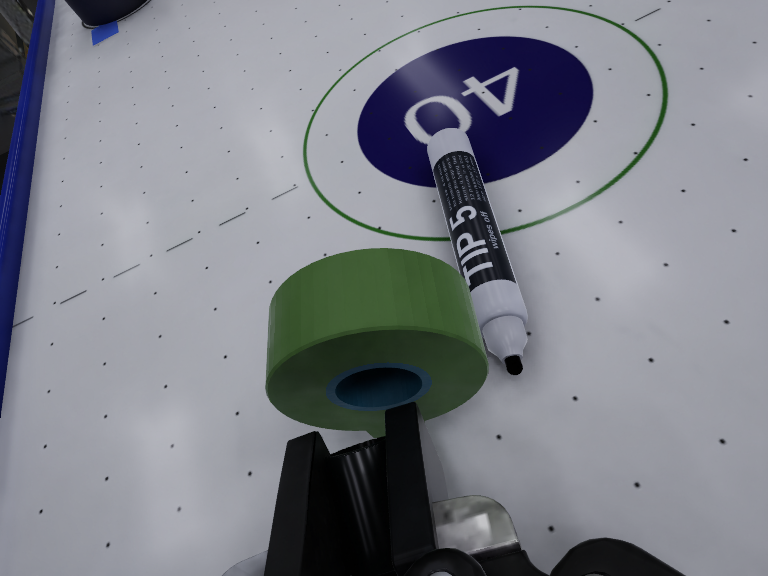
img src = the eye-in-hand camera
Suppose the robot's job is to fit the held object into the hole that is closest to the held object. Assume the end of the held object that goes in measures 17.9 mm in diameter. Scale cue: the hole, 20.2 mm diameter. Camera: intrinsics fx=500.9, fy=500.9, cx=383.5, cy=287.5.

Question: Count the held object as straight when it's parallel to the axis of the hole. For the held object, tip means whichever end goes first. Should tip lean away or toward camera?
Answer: away
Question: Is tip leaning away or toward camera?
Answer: toward
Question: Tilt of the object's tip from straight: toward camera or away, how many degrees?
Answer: Toward, 25°
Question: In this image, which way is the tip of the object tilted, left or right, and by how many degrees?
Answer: Left, 12 degrees
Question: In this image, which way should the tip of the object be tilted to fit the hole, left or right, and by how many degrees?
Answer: Right, 12 degrees
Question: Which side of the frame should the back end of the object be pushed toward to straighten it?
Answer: Left
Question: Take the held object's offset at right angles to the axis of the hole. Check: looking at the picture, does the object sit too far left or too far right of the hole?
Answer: Too far left
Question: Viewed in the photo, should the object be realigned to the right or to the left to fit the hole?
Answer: Right
